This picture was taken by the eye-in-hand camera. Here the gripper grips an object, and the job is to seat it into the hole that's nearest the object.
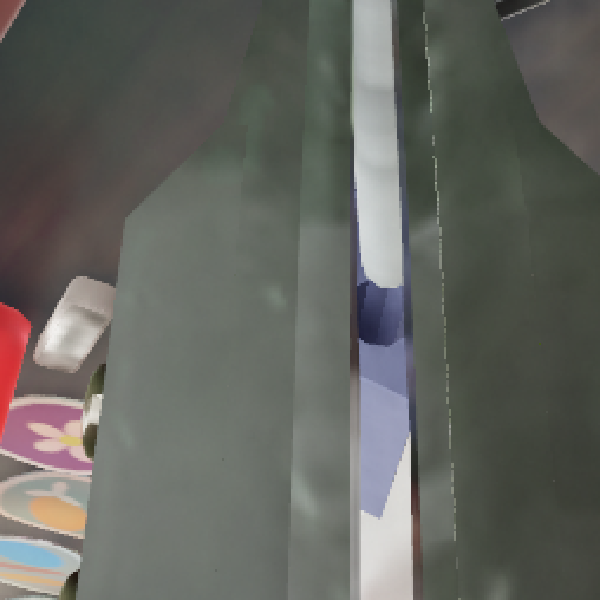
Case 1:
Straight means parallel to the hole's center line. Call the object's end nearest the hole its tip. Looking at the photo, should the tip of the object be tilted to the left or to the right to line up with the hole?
To the left.

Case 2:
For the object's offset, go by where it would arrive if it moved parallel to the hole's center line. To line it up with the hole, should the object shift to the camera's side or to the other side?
the other side

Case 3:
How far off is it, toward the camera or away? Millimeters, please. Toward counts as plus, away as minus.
+1.7 mm
